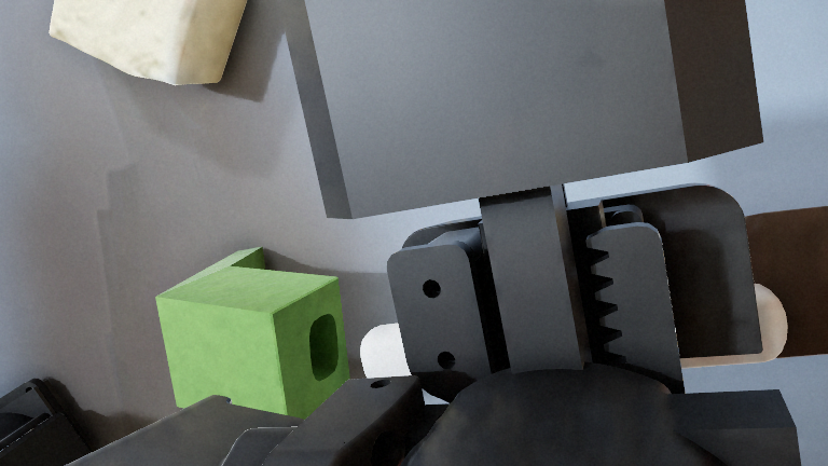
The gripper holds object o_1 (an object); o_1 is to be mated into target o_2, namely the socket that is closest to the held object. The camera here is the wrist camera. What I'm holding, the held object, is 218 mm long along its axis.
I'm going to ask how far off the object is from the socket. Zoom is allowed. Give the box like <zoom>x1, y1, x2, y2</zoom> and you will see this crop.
<zoom>280, 270, 430, 420</zoom>
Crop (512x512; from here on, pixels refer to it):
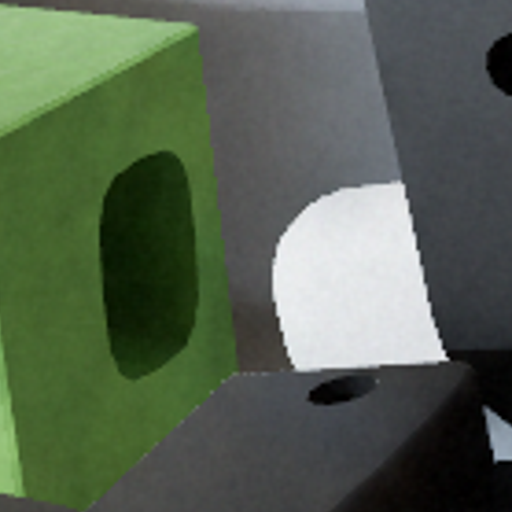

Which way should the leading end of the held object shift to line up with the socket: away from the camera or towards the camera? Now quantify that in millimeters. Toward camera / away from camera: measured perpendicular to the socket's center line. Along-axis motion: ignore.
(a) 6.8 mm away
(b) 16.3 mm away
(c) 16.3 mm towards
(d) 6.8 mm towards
d

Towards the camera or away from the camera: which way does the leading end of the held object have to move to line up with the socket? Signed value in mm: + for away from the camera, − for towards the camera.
-6.8

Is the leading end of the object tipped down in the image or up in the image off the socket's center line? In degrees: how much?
14° down

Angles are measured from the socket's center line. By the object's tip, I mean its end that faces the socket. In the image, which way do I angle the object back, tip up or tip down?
Tip up

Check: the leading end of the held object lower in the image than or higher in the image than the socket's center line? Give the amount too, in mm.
1.8 mm lower

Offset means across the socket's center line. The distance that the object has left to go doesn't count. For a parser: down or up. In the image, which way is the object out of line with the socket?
down

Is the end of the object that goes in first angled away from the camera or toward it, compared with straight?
toward

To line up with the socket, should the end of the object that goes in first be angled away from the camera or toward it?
away
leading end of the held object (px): (286, 307)
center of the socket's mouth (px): (150, 264)
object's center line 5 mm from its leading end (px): (335, 303)
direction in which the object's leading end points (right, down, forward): [-0.93, 0.15, 0.33]
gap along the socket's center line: 11.1 mm
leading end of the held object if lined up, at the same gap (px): (250, 281)
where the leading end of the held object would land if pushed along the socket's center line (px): (188, 290)
